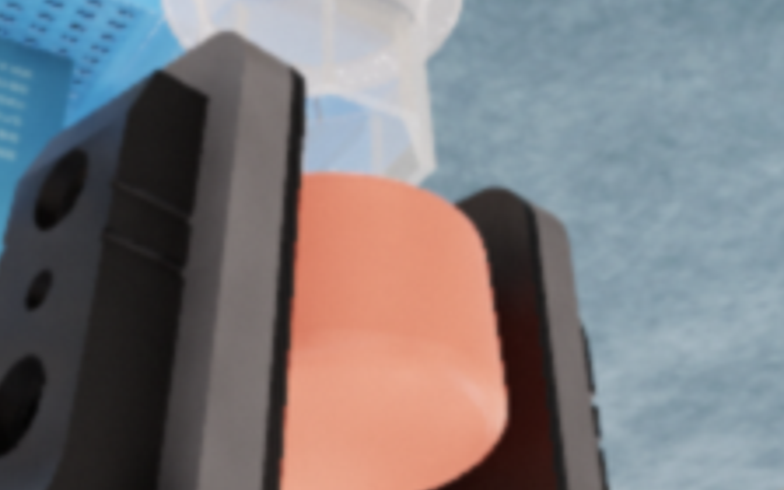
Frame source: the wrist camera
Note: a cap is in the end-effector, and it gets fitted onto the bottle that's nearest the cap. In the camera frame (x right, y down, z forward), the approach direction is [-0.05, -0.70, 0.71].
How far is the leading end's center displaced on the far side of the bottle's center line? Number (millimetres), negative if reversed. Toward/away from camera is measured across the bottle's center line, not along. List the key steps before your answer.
Leading end at [320, 260], bottle at [313, 162]
Gap along the axis ≈ 11.7 mm
Pushed straight on, it lands at [318, 152]
Its miss has a component of 9.7 px nearer to the camera
Scale that way ≈ 6.04 px/mm
Offset = 9.7 / 6.04 = 1.6 mm
So: -1.6
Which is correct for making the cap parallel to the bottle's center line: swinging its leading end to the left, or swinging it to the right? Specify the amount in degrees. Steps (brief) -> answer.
Leading end at [320, 260]
10 mm back along its center line: [324, 365]
If it were straight, that would be at [322, 366]
The difference has a component of 2.2 px to the right
At about 11.98 px/mm, that's 2.2 / 11.98 = 0.2 mm
Its back end leans asin(0.2 / 10) = 1° that way, so its leading end points to the left
So: 1° right
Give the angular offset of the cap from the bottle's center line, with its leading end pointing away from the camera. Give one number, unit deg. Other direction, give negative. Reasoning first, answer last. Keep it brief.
If it were straight, the cap would be seen about 59° from end-on
It's seen about 58° from end-on
Its back end leans 59 - 58 = 1° nearer to the camera, so its leading end points further from the camera
So: 1
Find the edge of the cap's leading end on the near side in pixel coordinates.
[319, 162]
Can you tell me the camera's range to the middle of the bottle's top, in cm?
12.0 cm
